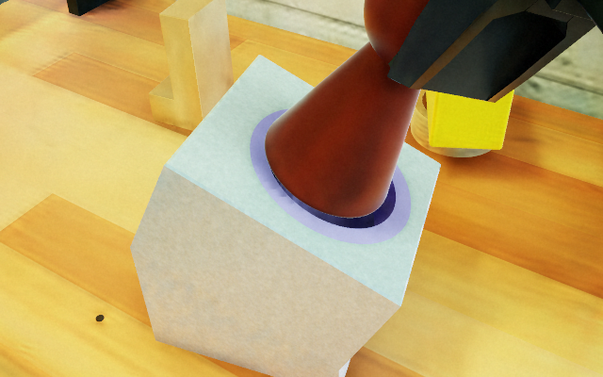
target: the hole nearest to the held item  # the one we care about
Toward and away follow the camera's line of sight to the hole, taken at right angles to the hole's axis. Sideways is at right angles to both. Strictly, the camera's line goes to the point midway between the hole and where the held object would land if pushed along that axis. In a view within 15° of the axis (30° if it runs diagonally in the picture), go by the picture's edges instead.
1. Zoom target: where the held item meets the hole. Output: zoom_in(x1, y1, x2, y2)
zoom_in(190, 0, 500, 310)
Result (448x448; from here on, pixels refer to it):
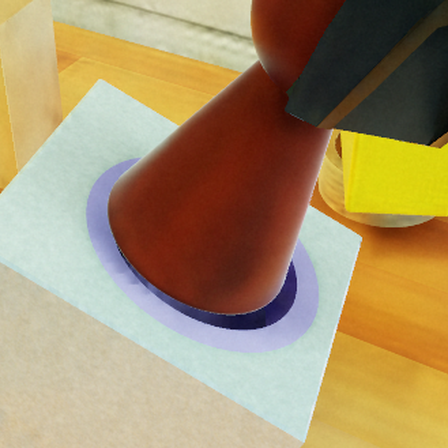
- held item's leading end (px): (196, 238)
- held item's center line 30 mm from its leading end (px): (270, 128)
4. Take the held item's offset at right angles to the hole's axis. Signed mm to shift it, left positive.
-3 mm
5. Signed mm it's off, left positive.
3 mm
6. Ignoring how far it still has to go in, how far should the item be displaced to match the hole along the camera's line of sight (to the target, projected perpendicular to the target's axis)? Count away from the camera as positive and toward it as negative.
+2 mm
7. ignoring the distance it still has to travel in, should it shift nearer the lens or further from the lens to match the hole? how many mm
further from the lens, 2 mm
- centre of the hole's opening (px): (206, 247)
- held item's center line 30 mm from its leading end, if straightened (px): (269, 126)
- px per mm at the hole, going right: 5.0
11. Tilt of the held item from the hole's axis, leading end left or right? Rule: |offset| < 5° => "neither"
neither
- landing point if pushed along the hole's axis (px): (191, 245)
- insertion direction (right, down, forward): [-0.41, 0.64, 0.65]
